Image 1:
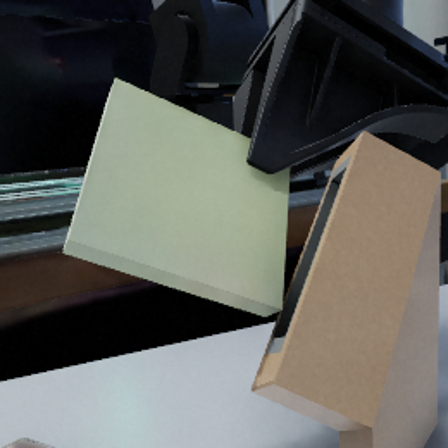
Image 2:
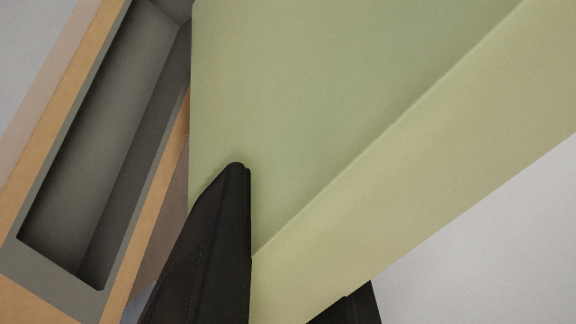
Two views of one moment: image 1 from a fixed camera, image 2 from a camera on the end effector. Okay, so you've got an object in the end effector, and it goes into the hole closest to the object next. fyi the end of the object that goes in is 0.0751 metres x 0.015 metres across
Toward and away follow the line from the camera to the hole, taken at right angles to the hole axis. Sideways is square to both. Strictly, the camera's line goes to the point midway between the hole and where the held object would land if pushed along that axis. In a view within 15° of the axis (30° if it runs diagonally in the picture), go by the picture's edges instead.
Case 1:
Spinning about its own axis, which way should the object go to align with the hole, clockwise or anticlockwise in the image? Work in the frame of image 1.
It should go clockwise.
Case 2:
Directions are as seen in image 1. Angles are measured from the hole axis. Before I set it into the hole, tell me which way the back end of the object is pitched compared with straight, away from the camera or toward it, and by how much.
Toward the camera by 13°
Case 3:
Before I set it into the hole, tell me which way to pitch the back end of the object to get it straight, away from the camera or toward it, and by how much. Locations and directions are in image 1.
Away from the camera by 13°
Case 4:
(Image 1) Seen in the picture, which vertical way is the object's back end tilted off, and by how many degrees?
Down, 8°
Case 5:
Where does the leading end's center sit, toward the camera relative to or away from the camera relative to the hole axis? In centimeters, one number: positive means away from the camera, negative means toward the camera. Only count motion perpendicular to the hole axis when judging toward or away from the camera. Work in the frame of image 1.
1.80
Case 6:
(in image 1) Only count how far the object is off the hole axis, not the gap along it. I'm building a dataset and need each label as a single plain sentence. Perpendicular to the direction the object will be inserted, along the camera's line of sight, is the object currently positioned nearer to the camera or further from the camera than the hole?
It is positioned further from the camera.
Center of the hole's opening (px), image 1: (311,249)
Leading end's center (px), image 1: (278,232)
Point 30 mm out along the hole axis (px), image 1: (240,214)
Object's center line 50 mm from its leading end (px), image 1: (162,194)
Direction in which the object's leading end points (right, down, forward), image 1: [0.89, 0.28, 0.36]
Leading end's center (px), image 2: (224,149)
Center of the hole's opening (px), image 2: (136,91)
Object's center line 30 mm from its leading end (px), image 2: (320,36)
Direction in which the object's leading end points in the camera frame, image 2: [-0.55, 0.56, 0.62]
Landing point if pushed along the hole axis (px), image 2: (191,168)
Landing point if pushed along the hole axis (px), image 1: (302,244)
